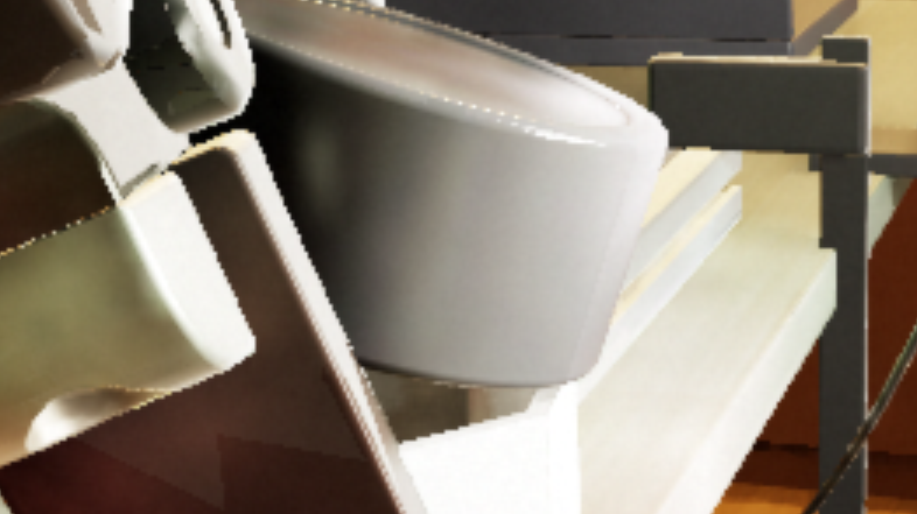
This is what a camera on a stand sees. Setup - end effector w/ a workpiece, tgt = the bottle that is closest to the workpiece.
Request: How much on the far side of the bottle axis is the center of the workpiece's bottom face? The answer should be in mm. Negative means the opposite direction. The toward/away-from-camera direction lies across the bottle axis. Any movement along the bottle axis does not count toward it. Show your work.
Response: Bottom at x=340, y=293, bottle at x=349, y=383
Gap along the axis ≈ 5.4 mm
Pushed straight on, it lands at x=345, y=371
Its miss has a component of 11.6 px away from the camera
Scale that way ≈ 4.39 px/mm
Offset = 11.6 / 4.39 = 2.6 mm
Answer: 2.6
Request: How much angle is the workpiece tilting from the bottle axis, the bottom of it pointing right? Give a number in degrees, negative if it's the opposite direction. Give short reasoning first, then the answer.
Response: Bottom at x=340, y=293
10 mm back along its center line: x=380, y=151
If it were straight, that would be at x=332, y=146
The difference has a component of 48.1 px right
At about 15.37 px/mm, that's 48.1 / 15.37 = 3.1 mm
Its top leans asin(3.1 / 10) = 18° that way, so its bottom points left
Answer: -18
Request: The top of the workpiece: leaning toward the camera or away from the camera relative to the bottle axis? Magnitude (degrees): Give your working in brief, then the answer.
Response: If it were straight, the workpiece would be seen about 75° from end-on
It's seen about 76° from end-on
Its top leans 76 - 75 = 1° away from the camera, so its bottom points toward the camera
Answer: away, 1 deg
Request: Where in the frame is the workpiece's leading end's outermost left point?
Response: x=75, y=225
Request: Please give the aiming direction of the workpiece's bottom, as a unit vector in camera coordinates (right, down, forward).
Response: [-0.29, 0.93, 0.21]
